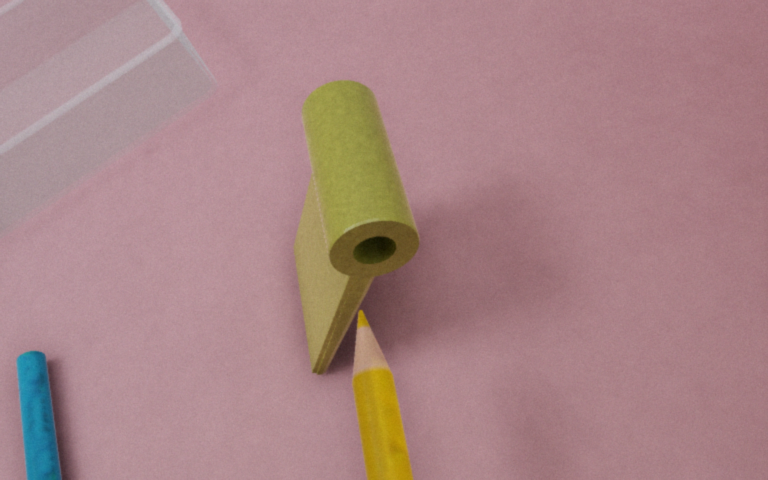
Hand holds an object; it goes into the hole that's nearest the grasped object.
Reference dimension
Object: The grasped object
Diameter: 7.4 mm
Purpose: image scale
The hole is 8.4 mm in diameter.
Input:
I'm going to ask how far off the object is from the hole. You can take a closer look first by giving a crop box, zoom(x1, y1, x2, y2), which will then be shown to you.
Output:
zoom(240, 180, 520, 460)
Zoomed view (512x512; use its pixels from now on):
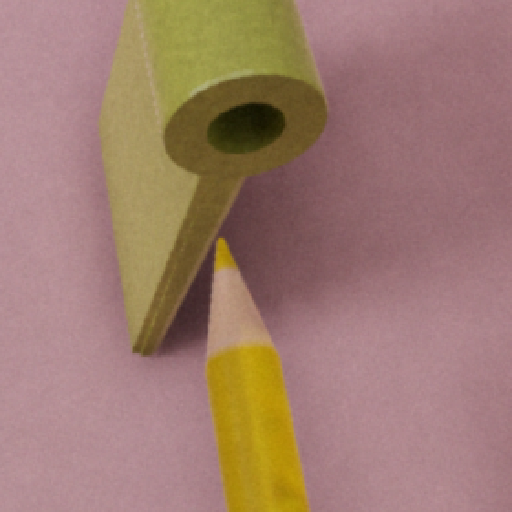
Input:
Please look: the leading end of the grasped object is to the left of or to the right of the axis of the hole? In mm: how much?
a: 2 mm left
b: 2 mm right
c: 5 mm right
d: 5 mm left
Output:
d
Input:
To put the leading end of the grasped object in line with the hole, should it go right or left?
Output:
right
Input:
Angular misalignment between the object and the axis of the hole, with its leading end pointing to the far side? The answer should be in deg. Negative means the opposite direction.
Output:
-4
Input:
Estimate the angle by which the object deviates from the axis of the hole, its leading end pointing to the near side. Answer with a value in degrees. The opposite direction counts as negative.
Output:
4
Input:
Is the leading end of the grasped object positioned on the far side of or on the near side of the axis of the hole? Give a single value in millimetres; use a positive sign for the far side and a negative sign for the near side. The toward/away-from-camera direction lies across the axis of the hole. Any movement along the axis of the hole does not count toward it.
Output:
6
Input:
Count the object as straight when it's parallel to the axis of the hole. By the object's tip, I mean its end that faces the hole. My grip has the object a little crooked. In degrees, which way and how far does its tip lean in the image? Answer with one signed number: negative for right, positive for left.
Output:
-2°
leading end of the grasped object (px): (220, 239)
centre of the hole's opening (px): (246, 129)
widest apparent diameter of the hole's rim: 80 px
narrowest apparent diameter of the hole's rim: 48 px
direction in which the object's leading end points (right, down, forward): [-0.18, -0.82, 0.54]
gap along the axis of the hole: 9 mm
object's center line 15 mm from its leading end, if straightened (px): (249, 373)
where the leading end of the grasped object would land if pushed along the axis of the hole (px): (205, 171)
